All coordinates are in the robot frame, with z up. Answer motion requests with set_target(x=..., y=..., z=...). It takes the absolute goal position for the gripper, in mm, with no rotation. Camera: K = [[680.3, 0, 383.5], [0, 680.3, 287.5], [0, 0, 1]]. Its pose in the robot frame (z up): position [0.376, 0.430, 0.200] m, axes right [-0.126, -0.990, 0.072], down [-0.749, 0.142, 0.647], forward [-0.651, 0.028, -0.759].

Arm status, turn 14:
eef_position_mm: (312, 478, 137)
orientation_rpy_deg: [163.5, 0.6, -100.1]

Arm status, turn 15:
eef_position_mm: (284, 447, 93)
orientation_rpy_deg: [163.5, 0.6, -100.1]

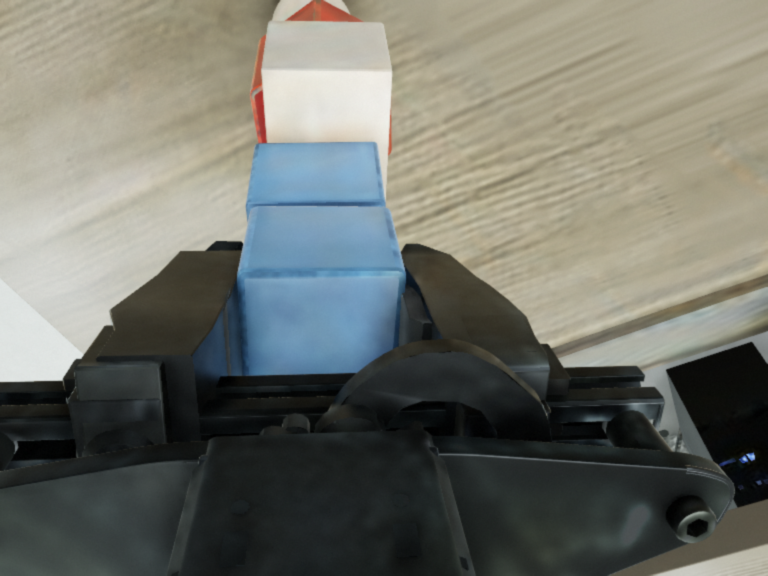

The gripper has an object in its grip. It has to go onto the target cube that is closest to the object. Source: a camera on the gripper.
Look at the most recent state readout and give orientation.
[163.5, 0.6, -100.1]
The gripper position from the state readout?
(284, 447, 93)
